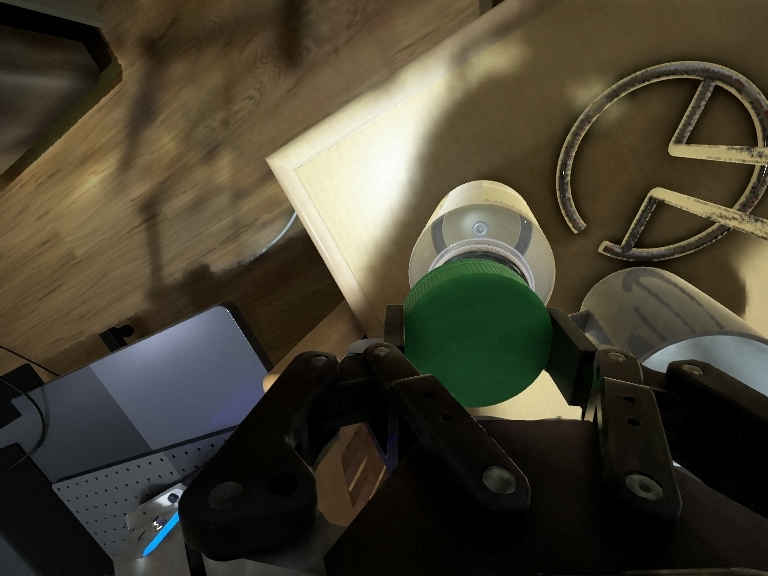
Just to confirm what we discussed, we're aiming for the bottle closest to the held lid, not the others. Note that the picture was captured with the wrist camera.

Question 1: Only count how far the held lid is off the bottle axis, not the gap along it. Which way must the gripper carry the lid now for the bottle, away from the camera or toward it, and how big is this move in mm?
Toward the camera, 1.6 mm.
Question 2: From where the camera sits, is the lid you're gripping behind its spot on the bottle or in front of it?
Behind
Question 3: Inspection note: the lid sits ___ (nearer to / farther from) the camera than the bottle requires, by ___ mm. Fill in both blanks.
Farther from, 1.6 mm
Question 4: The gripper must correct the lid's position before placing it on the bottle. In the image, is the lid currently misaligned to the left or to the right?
To the left
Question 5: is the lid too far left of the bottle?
yes
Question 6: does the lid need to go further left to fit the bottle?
no
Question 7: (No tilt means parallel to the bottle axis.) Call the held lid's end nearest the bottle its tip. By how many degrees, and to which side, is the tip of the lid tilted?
12° to the left
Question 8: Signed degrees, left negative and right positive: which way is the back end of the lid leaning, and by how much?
+12°
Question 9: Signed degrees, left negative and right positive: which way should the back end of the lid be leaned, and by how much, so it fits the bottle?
-12°
